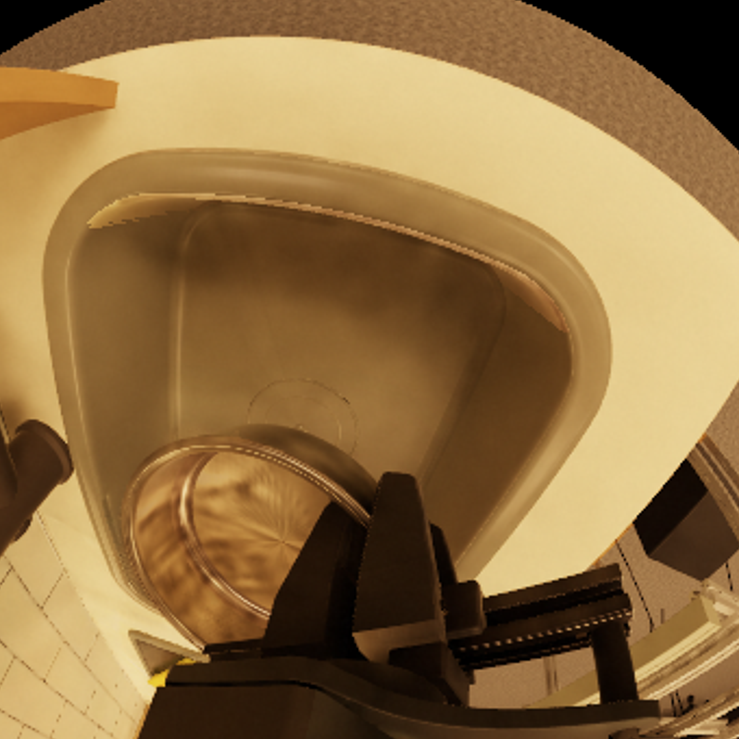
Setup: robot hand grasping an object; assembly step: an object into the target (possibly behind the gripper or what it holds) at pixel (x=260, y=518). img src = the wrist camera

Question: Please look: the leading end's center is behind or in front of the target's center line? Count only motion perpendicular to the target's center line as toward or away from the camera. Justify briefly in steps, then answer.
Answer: Leading end at (283, 539), target at (260, 518)
Gap along the axis ≈ 11.2 mm
Pushed straight in, it lands at (291, 518)
Its miss has a component of 11.6 px toward the viewer
Scale that way ≈ 1.76 px/mm
Offset = 11.6 / 1.76 = 6.6 mm
So: in front
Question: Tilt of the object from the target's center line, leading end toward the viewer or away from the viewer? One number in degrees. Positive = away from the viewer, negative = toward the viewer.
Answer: 8
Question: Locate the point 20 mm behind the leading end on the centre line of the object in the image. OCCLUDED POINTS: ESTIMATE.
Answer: (259, 574)
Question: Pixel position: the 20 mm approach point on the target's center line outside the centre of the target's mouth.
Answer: (245, 558)
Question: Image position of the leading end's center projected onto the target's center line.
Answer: (252, 540)
